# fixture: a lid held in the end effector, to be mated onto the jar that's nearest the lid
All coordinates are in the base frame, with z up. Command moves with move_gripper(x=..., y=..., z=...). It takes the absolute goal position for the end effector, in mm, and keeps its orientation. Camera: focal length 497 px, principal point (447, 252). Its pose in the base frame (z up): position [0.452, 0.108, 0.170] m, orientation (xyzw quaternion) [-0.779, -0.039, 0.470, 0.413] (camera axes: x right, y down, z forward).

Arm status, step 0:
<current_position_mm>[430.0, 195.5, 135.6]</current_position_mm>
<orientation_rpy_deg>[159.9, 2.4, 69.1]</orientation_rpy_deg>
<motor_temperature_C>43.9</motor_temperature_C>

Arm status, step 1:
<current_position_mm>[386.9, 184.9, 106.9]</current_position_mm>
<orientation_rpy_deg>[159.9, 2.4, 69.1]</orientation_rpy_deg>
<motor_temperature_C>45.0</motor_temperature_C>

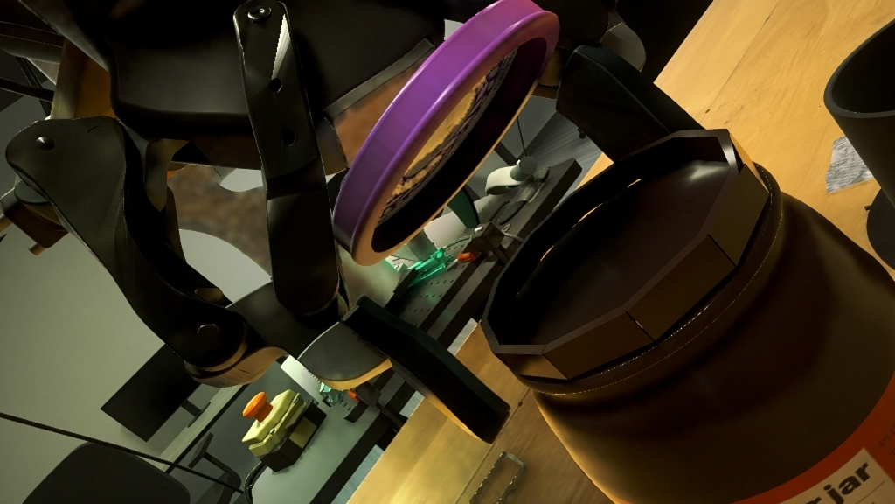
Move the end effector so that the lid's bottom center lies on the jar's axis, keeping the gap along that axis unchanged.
move_gripper(x=404.2, y=177.1, z=106.9)
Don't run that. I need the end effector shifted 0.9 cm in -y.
move_gripper(x=386.9, y=175.9, z=106.9)
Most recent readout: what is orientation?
[159.9, 2.4, 69.1]
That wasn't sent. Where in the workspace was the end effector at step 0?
[430.0, 195.5, 135.6]
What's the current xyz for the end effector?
[386.9, 184.9, 106.9]
